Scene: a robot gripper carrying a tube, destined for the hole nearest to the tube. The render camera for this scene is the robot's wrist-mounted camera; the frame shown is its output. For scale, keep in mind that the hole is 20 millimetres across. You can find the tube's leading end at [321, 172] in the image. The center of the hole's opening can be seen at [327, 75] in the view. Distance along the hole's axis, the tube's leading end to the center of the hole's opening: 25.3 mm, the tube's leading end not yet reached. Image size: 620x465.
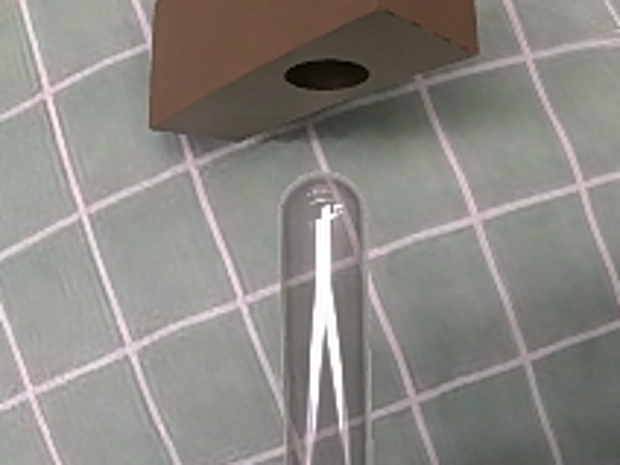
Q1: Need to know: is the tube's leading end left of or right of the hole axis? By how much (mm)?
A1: 1.7 mm left

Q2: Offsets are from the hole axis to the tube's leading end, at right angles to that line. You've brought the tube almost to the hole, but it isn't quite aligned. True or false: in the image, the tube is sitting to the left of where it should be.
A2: True

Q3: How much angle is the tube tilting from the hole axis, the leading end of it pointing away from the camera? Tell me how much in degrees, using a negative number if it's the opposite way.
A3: 0

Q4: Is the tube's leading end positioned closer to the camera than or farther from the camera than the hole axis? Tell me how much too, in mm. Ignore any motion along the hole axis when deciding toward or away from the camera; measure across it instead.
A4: 4.8 mm closer
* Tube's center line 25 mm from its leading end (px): [323, 283]
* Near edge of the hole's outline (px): [326, 59]
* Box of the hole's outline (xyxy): [284, 59, 370, 90]
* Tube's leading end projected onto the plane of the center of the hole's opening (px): [319, 68]
